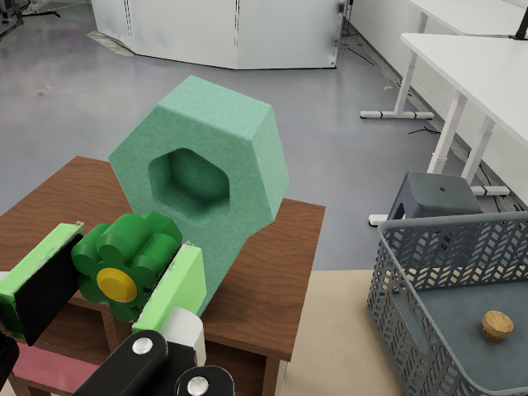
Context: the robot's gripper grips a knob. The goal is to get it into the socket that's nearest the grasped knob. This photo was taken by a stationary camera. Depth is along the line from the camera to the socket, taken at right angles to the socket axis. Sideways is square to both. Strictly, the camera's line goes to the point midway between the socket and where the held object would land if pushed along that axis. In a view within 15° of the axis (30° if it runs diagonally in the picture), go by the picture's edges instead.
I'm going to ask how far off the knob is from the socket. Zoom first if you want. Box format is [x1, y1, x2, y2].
[70, 80, 300, 310]
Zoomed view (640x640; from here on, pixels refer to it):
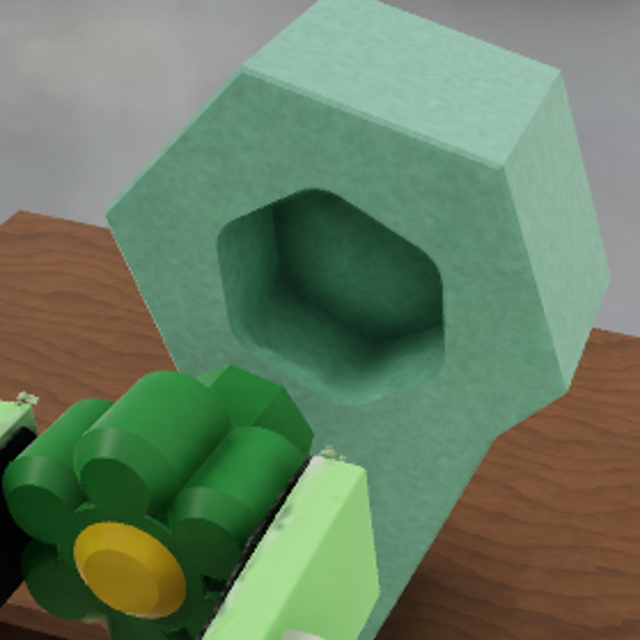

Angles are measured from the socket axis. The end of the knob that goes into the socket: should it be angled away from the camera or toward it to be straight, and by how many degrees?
Toward the camera, 4°

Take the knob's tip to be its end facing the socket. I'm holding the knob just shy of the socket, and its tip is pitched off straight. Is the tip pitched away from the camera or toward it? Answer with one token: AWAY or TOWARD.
AWAY

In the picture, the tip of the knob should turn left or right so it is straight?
left
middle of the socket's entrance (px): (331,303)
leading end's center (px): (246,427)
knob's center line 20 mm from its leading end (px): (178,511)
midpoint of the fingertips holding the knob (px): (197,479)
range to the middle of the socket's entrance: 19.9 cm
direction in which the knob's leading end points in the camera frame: [0.24, -0.48, 0.84]
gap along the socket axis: 30.9 mm
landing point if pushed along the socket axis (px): (329,312)
